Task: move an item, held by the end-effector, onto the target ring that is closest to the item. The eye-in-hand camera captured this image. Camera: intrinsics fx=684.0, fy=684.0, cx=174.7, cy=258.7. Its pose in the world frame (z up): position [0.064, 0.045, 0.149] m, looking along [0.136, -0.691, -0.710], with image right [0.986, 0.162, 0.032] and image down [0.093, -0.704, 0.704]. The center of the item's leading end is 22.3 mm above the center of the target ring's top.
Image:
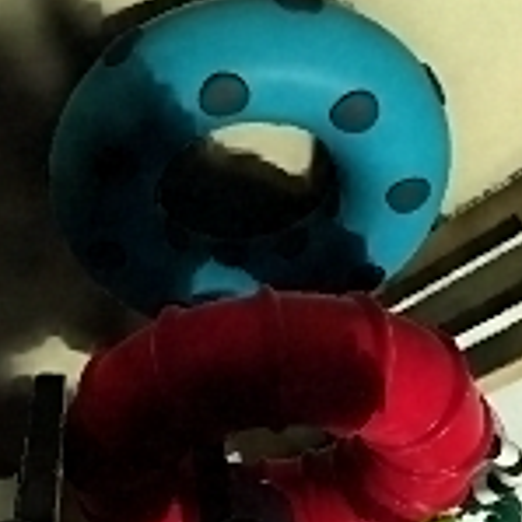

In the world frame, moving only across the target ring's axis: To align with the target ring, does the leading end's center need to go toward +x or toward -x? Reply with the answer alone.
-x
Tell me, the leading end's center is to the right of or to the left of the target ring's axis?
left
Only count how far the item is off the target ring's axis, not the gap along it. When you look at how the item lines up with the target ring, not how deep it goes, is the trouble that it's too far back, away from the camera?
Yes
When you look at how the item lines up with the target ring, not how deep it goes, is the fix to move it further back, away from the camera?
No
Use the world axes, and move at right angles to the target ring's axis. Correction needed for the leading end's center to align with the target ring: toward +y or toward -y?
+y
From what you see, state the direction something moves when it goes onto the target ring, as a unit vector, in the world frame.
[0.00, 0.00, -1.00]
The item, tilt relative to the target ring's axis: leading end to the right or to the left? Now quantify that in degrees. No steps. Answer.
right, 0.7°
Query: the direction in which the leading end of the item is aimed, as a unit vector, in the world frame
[0.01, 0.01, -1.00]
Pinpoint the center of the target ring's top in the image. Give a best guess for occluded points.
x=253, y=229
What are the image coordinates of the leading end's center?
x=261, y=394
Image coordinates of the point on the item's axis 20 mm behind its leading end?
x=271, y=469
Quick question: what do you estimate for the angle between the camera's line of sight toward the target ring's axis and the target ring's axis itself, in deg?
43.0°
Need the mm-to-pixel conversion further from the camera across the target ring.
3.1
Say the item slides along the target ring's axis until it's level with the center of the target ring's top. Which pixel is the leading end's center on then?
x=251, y=324
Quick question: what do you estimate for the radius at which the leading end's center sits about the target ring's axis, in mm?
34.4 mm
